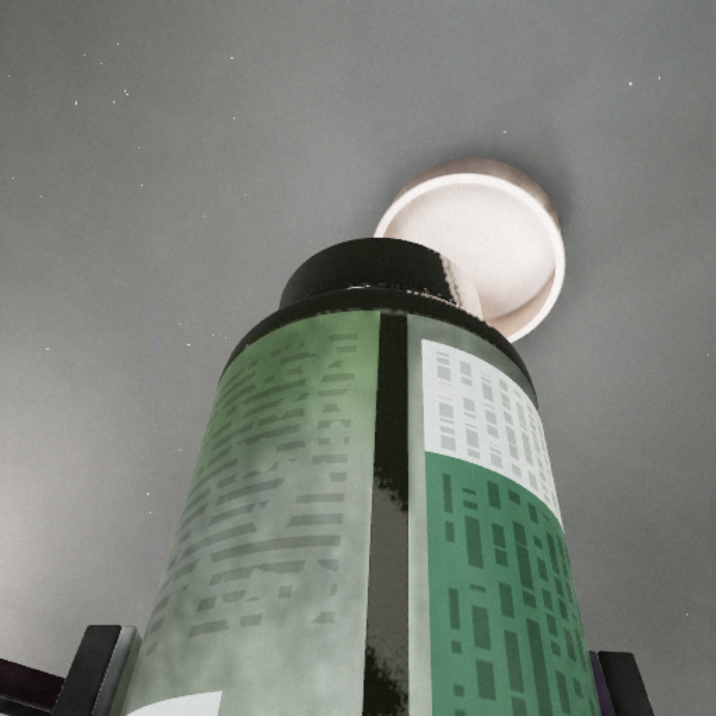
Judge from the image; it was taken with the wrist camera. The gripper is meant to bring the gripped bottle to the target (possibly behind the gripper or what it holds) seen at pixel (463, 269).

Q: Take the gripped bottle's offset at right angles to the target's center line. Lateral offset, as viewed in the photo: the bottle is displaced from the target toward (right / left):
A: Left
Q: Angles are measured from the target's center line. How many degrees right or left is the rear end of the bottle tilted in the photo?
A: 11° right.
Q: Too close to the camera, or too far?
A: Too far.
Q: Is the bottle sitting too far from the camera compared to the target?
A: Yes
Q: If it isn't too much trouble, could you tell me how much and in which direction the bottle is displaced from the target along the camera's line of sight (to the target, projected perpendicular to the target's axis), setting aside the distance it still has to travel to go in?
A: 3 mm away from the camera
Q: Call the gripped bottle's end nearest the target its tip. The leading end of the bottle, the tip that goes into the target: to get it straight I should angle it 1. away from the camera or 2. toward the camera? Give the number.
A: 1
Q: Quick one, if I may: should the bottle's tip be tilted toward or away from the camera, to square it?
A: Away
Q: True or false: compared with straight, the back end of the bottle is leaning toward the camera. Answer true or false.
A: false
